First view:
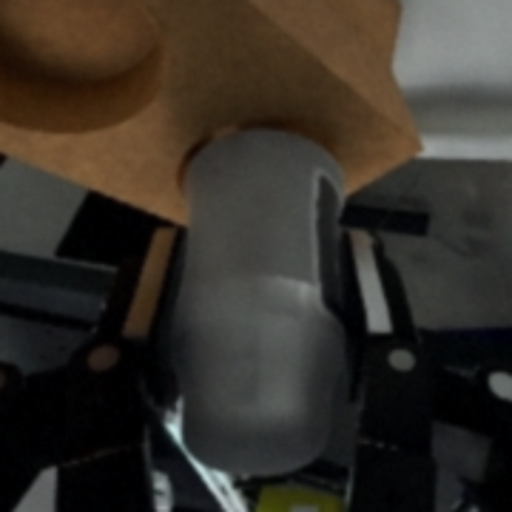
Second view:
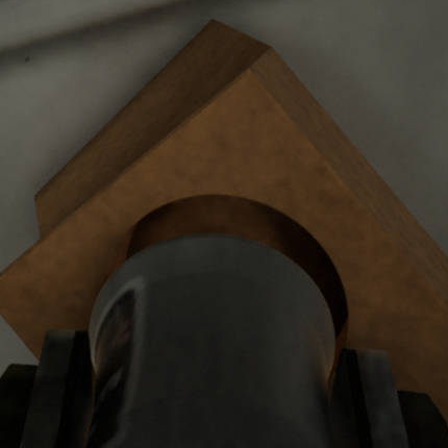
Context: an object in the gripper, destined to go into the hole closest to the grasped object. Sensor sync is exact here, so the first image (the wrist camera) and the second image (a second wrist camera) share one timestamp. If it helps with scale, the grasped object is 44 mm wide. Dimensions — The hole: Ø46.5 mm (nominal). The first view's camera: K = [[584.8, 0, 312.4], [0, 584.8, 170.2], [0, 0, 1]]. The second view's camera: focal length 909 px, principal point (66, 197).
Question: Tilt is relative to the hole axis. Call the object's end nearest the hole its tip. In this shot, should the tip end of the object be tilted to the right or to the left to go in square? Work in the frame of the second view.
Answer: It should be tilted to the right.
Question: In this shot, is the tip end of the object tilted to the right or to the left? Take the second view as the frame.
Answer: It's tilted to the left.
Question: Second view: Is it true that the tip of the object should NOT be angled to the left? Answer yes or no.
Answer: yes
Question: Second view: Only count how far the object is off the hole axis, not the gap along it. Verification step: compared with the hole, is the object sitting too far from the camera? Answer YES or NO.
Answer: YES
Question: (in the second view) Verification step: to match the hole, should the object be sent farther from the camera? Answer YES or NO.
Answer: NO
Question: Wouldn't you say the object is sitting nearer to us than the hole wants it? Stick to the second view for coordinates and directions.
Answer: No
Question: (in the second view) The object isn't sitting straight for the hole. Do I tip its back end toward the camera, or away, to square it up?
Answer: Toward
